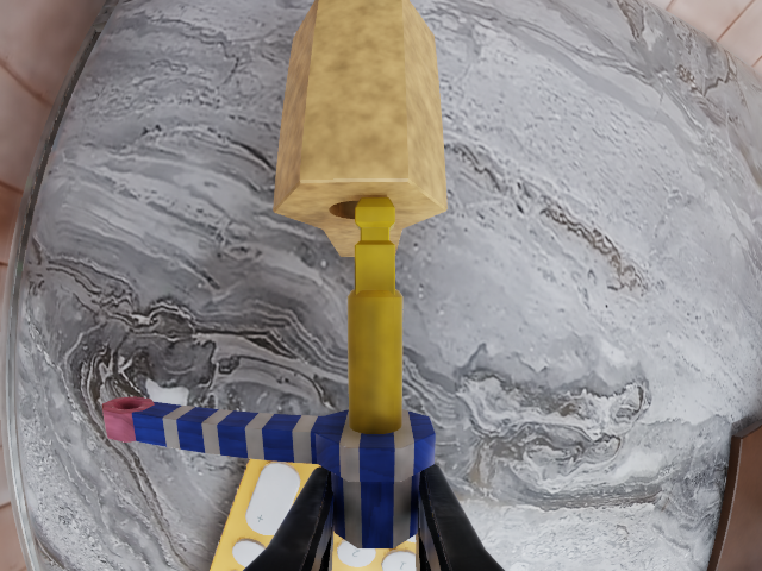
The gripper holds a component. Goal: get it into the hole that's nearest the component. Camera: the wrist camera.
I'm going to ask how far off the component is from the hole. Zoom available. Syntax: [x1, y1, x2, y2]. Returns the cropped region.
[180, 120, 520, 460]
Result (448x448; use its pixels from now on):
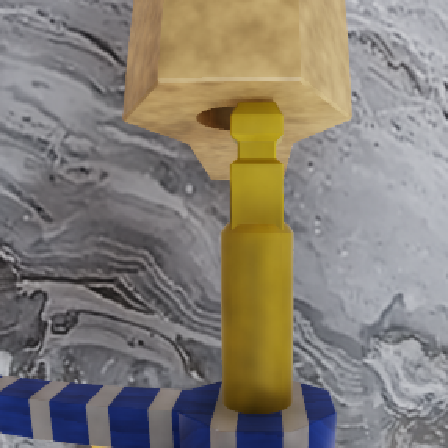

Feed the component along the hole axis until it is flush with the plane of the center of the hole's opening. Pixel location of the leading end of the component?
(257, 100)

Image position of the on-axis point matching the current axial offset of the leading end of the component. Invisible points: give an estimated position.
(235, 123)

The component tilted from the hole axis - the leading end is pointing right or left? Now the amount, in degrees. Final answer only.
0 degrees

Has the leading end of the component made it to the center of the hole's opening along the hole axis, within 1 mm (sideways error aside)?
Yes

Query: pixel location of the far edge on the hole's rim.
(236, 130)

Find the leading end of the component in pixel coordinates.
(257, 105)

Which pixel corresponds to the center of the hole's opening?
(235, 119)

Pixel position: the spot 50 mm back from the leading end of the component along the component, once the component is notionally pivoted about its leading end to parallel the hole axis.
(256, 409)

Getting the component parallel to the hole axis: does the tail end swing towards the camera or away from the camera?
Towards

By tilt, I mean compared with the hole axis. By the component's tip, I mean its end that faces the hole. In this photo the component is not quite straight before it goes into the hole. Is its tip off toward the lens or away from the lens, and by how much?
Toward the lens, 7°

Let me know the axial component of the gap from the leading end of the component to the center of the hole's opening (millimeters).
1 mm

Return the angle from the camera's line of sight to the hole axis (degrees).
72 degrees

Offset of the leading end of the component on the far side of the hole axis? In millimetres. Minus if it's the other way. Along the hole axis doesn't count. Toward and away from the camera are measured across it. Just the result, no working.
-10

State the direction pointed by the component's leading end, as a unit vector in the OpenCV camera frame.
[0.00, -1.00, 0.00]
